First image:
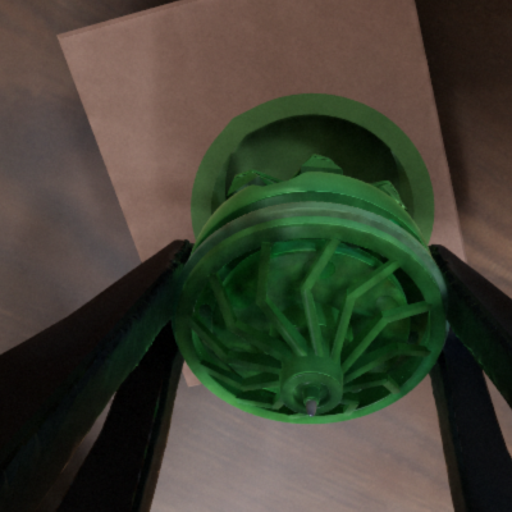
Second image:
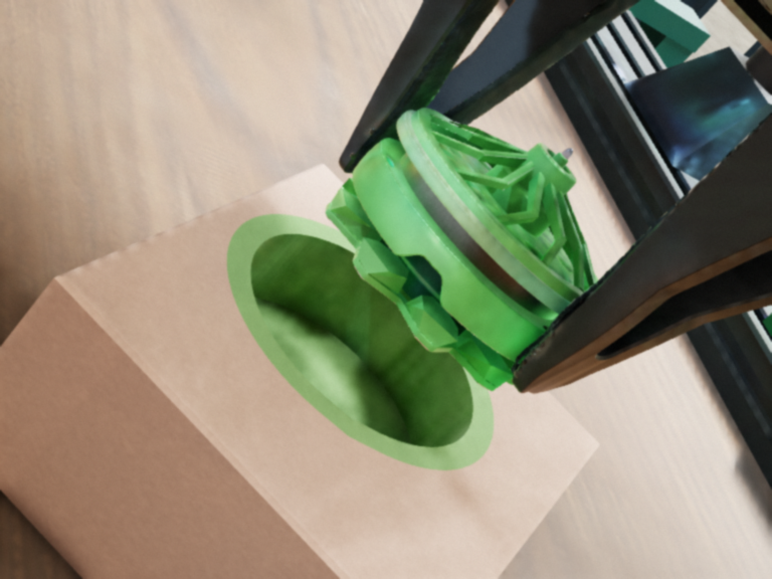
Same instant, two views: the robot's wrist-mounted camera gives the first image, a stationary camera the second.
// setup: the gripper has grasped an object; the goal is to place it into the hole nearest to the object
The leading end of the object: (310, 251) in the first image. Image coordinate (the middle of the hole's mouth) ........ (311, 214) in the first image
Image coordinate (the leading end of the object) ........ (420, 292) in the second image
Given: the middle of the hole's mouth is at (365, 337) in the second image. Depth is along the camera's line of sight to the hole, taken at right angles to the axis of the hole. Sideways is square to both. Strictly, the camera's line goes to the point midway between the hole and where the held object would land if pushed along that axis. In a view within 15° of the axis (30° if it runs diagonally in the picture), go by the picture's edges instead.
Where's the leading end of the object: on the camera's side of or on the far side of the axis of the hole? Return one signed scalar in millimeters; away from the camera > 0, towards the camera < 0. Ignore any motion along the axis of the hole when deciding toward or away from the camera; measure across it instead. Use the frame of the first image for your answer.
4

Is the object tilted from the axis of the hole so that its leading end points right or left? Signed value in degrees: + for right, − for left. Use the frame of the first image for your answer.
-1

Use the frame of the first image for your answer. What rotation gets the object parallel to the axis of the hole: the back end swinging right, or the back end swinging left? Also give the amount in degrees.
1° left

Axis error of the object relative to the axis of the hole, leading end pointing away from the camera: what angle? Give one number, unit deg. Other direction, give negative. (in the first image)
-12

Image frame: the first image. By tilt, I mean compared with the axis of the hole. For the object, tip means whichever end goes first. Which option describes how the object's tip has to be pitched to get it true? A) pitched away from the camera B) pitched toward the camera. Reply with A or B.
A
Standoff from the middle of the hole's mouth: 13 mm
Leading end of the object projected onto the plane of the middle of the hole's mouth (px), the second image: (378, 336)
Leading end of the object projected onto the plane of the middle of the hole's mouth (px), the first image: (310, 228)
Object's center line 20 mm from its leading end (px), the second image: (497, 219)
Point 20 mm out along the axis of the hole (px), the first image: (311, 249)
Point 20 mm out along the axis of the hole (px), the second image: (431, 266)

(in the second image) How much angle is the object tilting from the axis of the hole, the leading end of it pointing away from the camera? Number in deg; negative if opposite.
-11
